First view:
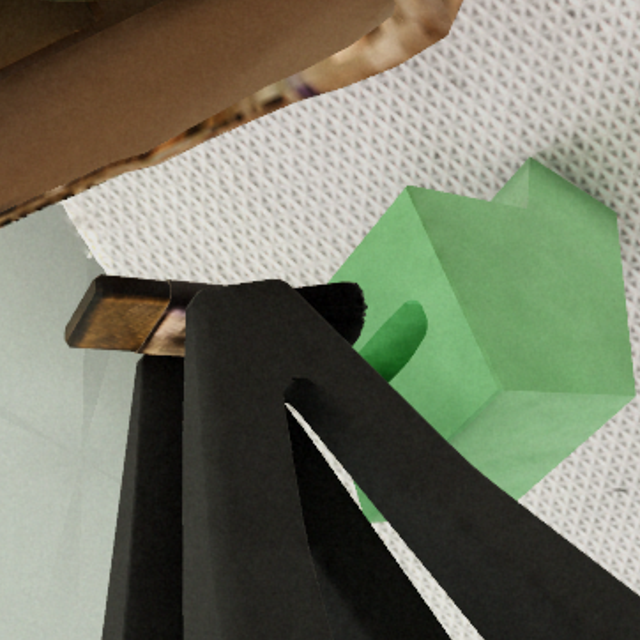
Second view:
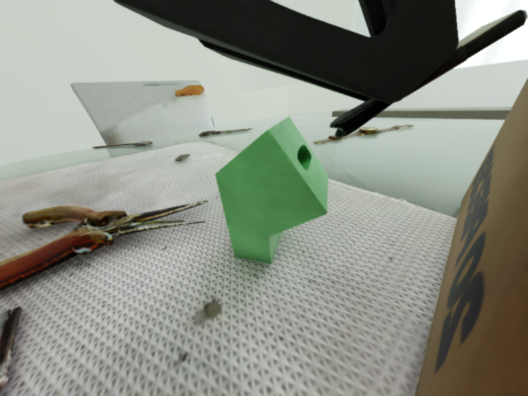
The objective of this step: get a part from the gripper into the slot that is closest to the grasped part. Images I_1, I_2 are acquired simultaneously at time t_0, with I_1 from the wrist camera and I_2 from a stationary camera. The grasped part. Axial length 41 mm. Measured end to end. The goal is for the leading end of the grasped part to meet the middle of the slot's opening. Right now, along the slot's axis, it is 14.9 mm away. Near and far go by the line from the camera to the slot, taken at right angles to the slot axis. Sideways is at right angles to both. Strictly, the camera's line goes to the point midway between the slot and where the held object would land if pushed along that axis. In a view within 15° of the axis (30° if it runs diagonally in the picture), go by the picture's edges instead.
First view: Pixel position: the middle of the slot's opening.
[385, 353]
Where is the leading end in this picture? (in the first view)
[352, 333]
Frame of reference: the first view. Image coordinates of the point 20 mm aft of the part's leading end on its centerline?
[229, 323]
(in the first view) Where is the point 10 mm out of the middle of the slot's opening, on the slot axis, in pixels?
[336, 350]
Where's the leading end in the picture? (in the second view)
[332, 131]
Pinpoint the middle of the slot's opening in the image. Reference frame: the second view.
[304, 155]
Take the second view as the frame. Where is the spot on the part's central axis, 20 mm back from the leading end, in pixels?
[398, 89]
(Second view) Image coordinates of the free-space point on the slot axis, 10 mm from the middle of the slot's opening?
[325, 142]
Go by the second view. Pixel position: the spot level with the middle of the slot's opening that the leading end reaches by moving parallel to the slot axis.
[296, 155]
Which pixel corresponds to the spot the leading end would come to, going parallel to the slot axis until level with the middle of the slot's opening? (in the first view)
[428, 339]
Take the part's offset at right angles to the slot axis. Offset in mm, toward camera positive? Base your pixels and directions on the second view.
10.5 mm
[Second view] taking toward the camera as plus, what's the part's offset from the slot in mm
+10.5 mm
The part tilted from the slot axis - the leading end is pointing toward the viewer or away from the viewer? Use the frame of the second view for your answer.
Toward
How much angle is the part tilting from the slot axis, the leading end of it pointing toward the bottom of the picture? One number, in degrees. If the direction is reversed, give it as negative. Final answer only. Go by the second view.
-1
